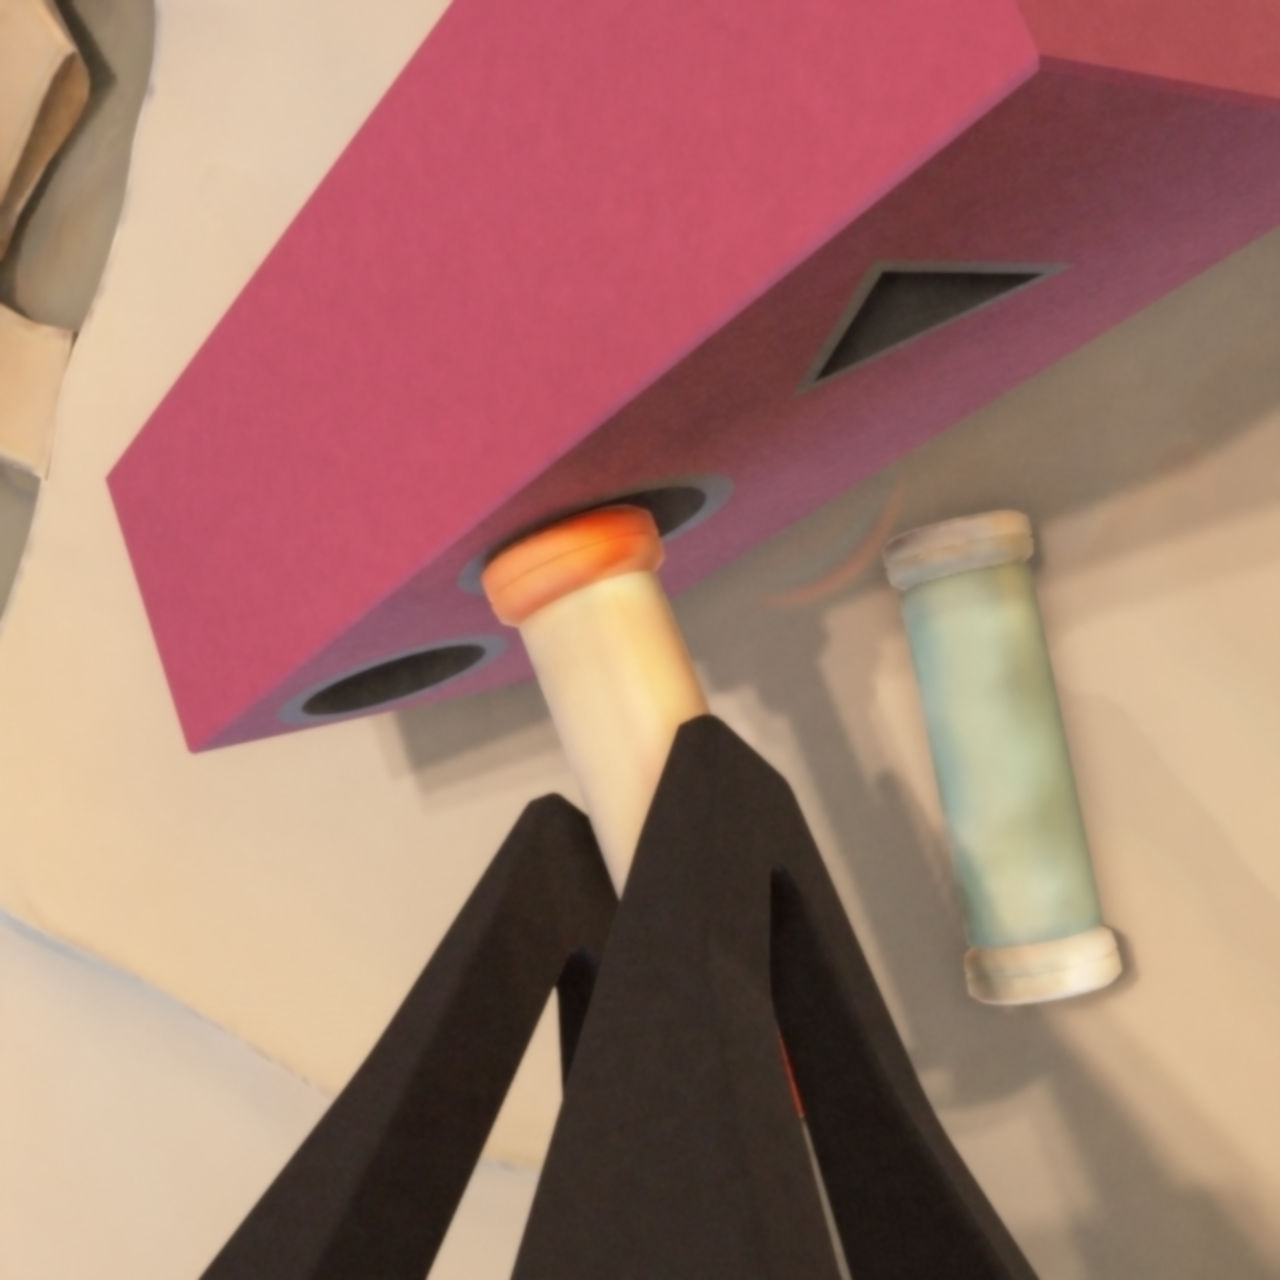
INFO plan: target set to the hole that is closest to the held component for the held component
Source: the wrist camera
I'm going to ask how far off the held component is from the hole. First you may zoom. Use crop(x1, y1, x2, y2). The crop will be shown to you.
crop(270, 340, 790, 860)
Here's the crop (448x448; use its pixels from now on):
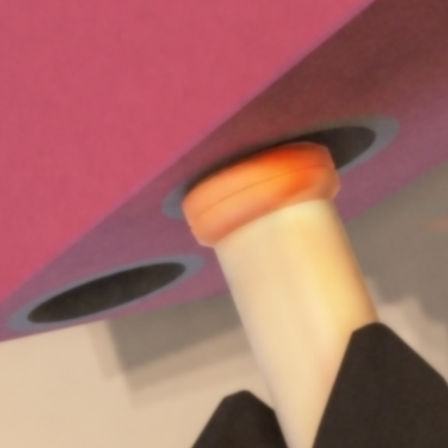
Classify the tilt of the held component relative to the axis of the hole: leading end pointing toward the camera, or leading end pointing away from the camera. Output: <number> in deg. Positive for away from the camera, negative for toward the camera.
-1
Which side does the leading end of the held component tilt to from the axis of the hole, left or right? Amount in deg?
left, 1°
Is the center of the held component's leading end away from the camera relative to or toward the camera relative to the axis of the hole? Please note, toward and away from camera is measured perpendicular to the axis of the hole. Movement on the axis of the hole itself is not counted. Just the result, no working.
toward
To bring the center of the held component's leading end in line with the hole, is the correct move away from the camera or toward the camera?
away
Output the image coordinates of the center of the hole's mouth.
[281, 170]
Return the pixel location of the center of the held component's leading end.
[252, 172]
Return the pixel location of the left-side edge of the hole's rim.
[184, 205]
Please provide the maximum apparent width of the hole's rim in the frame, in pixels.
202 px
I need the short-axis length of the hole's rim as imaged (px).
50 px
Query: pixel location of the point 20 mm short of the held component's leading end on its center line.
[314, 334]
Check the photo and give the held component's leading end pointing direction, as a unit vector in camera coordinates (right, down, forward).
[-0.35, -0.92, 0.15]
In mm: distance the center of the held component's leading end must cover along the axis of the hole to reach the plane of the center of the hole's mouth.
0.3 mm
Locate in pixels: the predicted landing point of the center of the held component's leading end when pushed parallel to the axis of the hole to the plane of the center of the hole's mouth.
[251, 169]
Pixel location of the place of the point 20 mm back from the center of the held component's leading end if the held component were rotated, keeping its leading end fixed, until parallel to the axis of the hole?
[311, 334]
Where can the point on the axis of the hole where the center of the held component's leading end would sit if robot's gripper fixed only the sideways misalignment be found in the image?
[281, 172]
